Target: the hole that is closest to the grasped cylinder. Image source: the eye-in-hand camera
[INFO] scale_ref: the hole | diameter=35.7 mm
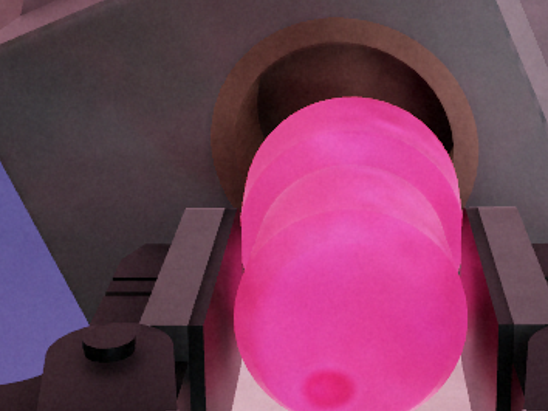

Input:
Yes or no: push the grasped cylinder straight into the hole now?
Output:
No. Swing the grasped cylinder's tail end 6° left and 7° away from the camera, pivoting on its leading end. Move the grasped cylinder 4 mm left and 3 mm toward the camera. Then guide it straight in.

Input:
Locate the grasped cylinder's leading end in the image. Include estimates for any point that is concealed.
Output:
[352, 195]

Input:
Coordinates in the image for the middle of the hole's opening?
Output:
[342, 148]

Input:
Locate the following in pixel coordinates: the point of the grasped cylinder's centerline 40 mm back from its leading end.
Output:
[350, 307]

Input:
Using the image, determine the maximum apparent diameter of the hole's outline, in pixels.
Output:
222 px

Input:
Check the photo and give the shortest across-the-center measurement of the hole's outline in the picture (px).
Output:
202 px

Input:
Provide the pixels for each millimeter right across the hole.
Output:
6.2

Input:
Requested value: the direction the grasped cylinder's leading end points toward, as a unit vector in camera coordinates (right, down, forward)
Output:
[0.00, -0.24, 0.97]

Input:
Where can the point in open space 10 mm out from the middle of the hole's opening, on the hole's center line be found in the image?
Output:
[333, 172]

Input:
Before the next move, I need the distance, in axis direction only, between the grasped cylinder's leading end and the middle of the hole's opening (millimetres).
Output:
8 mm

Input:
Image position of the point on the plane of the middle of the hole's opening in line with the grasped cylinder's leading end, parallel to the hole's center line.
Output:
[359, 174]

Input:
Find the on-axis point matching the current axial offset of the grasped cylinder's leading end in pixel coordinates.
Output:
[334, 168]

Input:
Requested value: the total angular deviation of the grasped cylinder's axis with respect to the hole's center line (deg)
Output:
9°

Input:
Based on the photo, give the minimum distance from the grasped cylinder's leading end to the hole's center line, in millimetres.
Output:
5 mm
